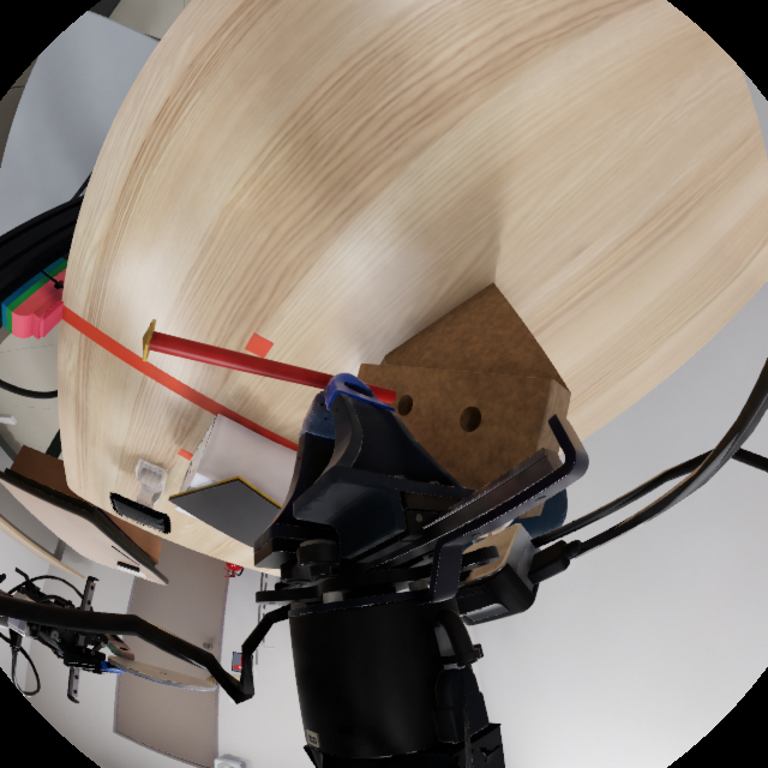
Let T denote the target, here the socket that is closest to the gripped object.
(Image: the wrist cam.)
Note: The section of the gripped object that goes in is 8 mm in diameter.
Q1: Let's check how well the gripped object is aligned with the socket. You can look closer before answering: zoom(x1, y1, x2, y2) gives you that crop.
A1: zoom(330, 360, 450, 480)
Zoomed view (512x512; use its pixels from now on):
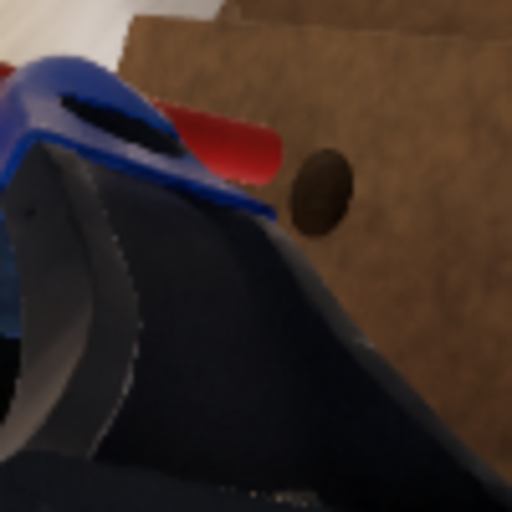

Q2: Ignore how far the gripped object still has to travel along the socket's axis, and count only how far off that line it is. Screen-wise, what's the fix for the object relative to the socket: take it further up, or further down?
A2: Take it further down on the screen.

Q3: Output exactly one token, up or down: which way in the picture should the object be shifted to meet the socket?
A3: down
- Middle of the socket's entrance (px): (320, 193)
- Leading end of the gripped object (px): (274, 158)
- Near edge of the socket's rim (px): (350, 202)
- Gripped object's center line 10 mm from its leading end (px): (218, 145)
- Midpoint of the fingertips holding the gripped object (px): (42, 76)
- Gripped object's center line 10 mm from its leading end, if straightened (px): (218, 140)
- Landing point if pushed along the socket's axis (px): (335, 178)
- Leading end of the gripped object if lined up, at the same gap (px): (259, 174)
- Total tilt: 4 degrees
